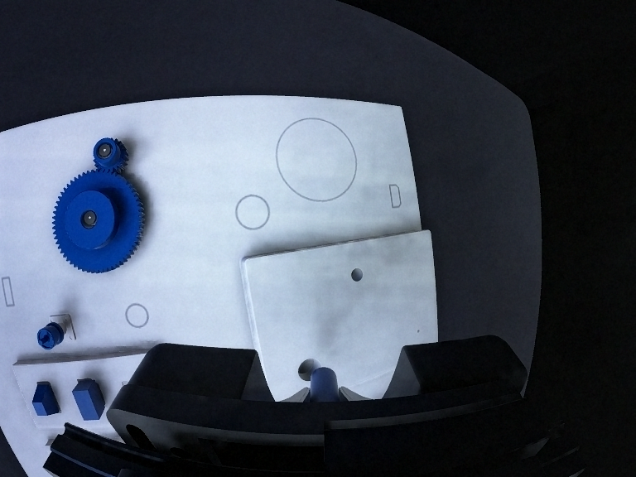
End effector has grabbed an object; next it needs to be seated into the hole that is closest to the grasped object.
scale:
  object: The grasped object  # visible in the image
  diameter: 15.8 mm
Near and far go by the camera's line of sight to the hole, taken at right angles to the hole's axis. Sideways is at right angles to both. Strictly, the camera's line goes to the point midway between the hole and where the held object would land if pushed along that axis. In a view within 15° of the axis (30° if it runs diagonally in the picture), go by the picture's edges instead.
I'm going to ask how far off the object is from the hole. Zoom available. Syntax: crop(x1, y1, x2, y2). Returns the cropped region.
crop(250, 320, 370, 440)
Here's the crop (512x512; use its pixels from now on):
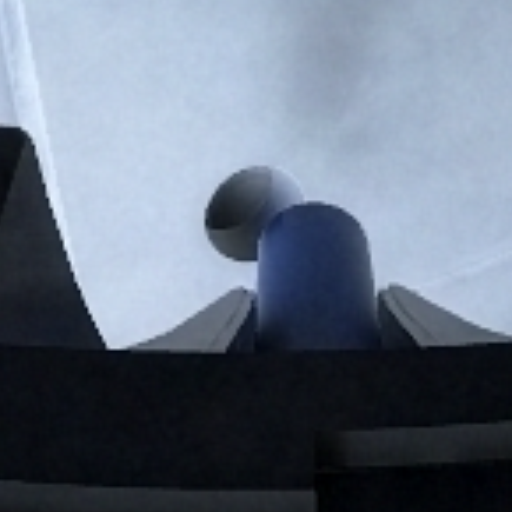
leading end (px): (313, 250)
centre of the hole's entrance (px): (255, 214)
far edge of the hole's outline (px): (287, 245)
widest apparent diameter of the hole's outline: 104 px
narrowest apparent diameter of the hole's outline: 88 px
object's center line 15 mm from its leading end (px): (315, 296)
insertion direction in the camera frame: [-0.39, 0.02, 0.92]
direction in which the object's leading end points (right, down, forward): [0.00, 0.04, 1.00]
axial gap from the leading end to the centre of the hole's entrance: 22.4 mm
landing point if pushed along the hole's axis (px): (255, 195)
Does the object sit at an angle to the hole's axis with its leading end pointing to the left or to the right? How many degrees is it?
17° right
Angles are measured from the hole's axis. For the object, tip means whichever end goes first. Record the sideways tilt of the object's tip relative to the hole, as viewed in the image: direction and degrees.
Right, 17°
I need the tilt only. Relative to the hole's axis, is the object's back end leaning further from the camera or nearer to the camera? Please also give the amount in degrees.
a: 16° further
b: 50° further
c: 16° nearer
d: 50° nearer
c
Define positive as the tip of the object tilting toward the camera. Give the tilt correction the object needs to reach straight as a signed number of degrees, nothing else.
16
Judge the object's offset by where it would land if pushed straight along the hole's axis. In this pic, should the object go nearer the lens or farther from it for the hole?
Farther
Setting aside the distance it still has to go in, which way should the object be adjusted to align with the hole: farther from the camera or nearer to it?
Farther
